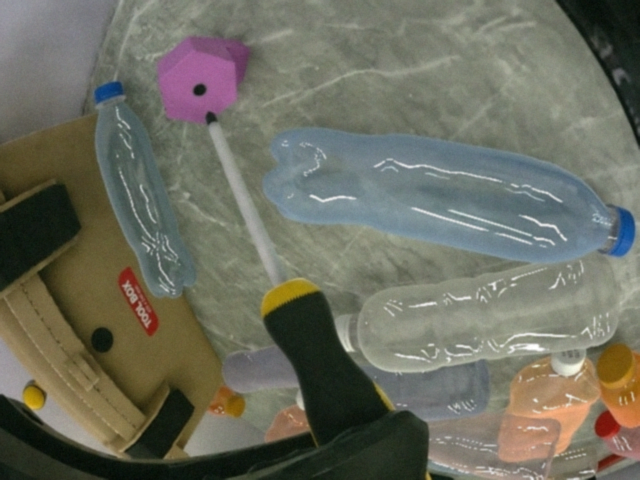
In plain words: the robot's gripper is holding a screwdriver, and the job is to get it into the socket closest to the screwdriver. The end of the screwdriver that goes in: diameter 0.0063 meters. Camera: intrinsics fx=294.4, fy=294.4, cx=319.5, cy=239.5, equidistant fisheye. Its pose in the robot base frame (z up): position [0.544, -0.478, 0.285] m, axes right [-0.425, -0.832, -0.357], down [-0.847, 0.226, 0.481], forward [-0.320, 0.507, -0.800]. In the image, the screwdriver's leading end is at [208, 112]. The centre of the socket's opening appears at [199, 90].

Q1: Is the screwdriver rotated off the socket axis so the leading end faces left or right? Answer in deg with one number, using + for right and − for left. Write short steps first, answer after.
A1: Leading end at [208, 112]
50 mm back along its center line: [236, 182]
If it were straight, that would be at [233, 176]
The difference has a component of 1.0 px right
At about 2.51 px/mm, that's 1.0 / 2.51 = 0.4 mm
Its tail end leans asin(0.4 / 50) = 0° that way
Answer: 0
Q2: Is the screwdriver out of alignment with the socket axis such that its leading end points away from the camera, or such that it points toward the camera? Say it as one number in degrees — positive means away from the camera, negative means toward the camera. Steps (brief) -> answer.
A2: Leading end at [208, 112]
50 mm back along its center line: [236, 182]
If it were straight, that would be at [233, 176]
The difference has a component of 8.0 px away from the camera
At about 1.72 px/mm, that's 8.0 / 1.72 = 4.7 mm
Its tail end leans asin(4.7 / 50) = 5° that way, so its leading end points toward the camera
Answer: -5
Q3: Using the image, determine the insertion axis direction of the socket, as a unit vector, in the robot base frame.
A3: [0.71, 0.41, -0.57]
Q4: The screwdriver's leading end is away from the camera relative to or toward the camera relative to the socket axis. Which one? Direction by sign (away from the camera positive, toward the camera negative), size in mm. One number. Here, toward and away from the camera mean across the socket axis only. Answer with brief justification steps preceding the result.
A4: Leading end at [208, 112], socket at [199, 90]
Gap along the axis ≈ 23.8 mm
Pushed straight in, it lands at [201, 92]
Its miss has a component of 2.9 px away from the camera
Scale that way ≈ 1.48 px/mm
Offset = 2.9 / 1.48 = 2.0 mm
Answer: 2.0
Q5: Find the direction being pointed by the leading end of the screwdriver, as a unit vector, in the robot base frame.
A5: [0.77, 0.37, -0.52]
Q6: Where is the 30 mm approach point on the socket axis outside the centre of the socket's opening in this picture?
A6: [209, 115]
